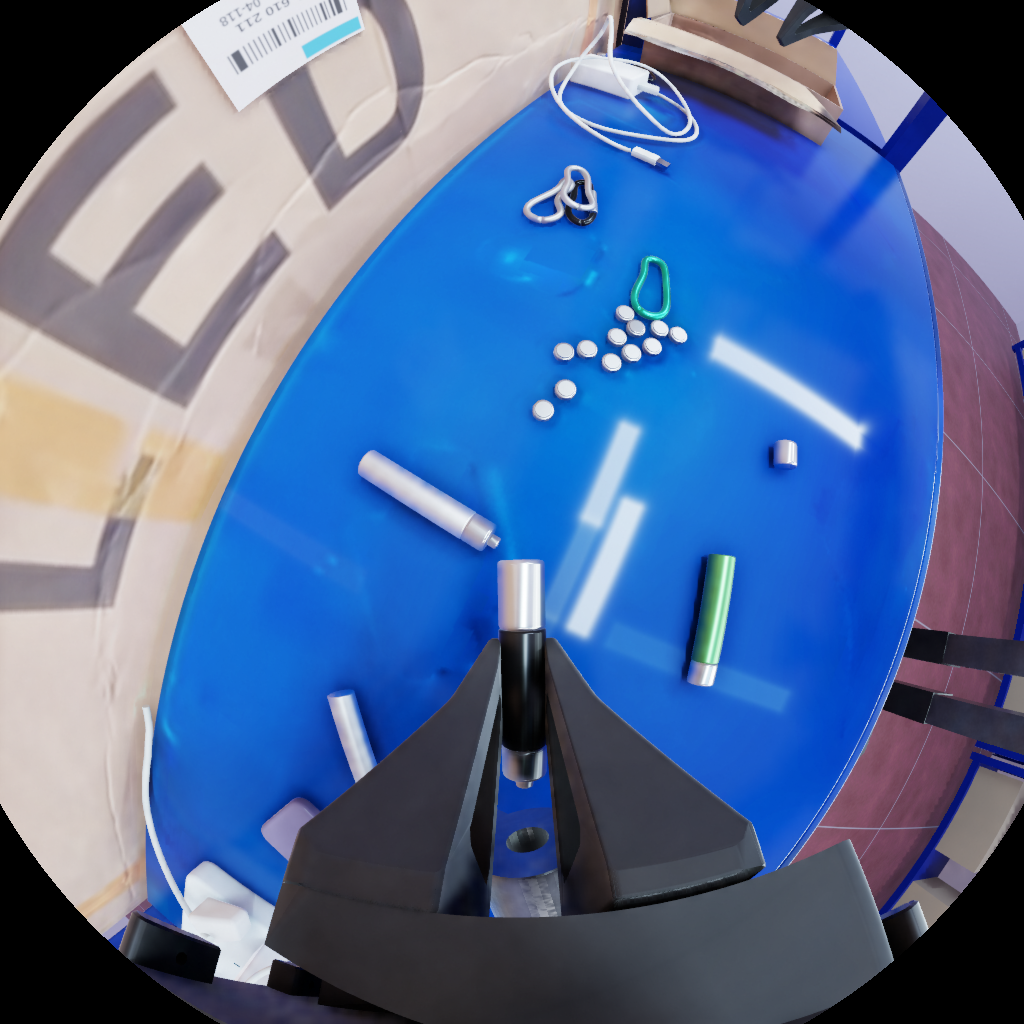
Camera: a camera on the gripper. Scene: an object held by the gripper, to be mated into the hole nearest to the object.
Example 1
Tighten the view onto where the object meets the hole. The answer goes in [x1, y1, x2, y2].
[430, 660, 700, 930]
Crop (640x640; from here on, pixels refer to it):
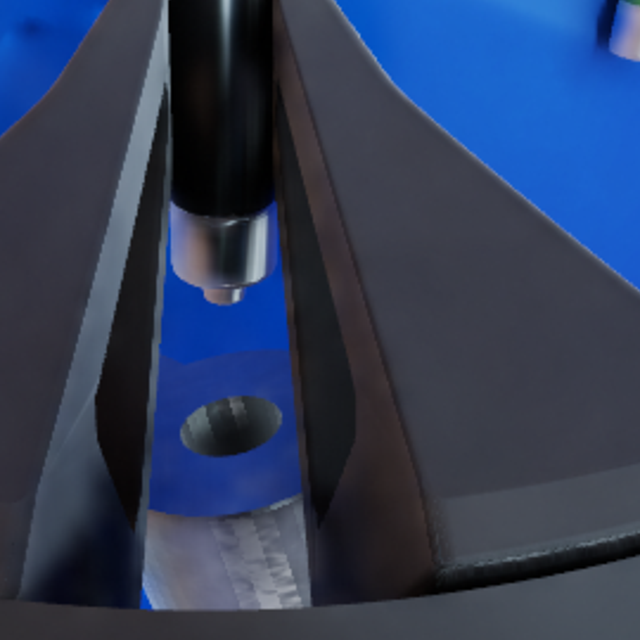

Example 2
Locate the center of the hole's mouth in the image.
(230, 425)

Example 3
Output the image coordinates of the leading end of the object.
(224, 296)

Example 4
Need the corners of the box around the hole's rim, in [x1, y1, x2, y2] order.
[180, 395, 281, 457]

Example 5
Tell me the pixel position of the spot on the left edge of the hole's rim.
(180, 437)

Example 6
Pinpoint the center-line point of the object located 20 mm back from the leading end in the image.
(222, 151)

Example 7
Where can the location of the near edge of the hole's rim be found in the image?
(238, 454)

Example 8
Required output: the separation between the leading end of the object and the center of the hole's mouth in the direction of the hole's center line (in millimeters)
22

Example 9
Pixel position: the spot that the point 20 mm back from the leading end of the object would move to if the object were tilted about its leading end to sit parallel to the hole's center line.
(187, 156)

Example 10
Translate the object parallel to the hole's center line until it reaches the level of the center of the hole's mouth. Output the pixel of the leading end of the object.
(261, 426)

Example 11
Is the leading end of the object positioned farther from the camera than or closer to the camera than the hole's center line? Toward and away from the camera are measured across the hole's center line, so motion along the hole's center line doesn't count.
closer

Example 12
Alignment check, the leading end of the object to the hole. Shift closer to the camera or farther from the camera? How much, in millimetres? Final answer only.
2 mm farther

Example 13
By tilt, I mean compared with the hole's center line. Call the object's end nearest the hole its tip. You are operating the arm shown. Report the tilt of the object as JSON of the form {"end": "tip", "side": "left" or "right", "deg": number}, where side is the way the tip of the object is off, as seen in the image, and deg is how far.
{"end": "tip", "side": "left", "deg": 11.7}

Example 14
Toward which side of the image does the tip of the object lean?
Left
